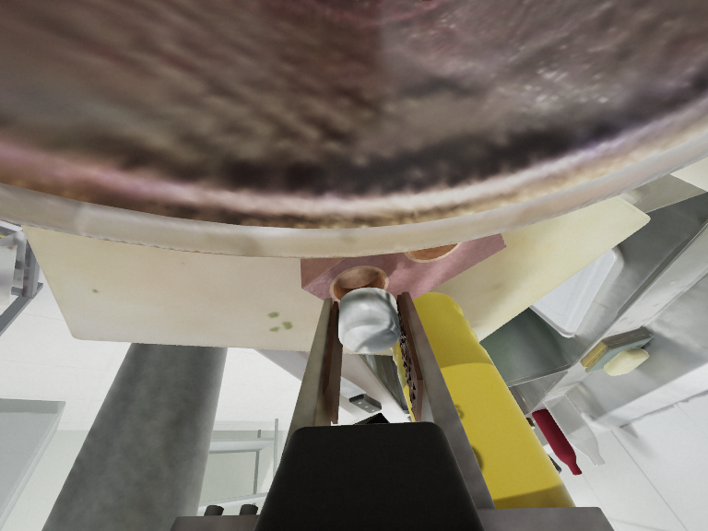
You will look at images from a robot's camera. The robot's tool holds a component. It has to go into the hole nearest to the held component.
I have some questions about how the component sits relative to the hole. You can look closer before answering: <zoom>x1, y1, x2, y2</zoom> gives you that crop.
<zoom>300, 230, 430, 360</zoom>
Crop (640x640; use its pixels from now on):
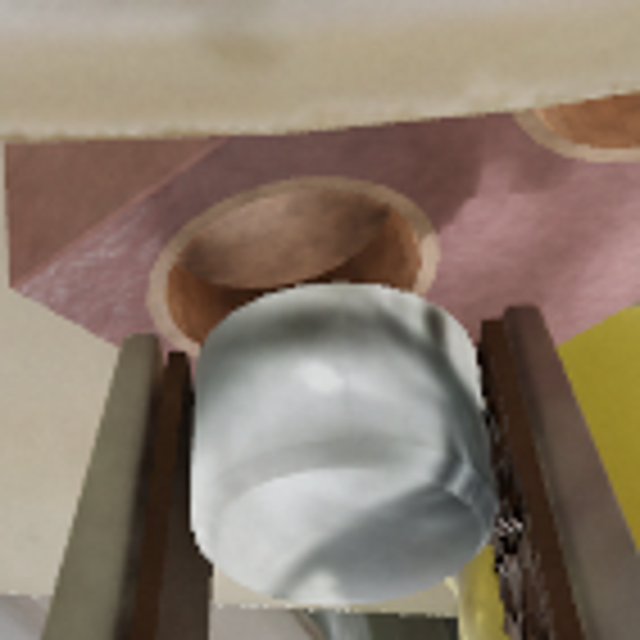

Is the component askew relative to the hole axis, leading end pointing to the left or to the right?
right

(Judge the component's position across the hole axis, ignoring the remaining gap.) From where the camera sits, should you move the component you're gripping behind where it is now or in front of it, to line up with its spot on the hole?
Behind

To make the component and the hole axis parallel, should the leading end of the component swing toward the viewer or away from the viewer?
toward

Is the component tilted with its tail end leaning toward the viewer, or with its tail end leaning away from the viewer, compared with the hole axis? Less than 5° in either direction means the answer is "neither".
neither
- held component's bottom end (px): (335, 372)
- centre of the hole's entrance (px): (294, 281)
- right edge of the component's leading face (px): (475, 356)
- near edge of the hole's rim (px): (272, 195)
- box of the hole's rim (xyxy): [164, 189, 422, 360]
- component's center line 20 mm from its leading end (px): (345, 543)
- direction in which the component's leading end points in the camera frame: [-0.01, -0.71, 0.71]
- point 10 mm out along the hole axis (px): (311, 348)
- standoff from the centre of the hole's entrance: 1.58 cm
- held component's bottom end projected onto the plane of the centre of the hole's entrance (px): (306, 262)
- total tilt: 9°
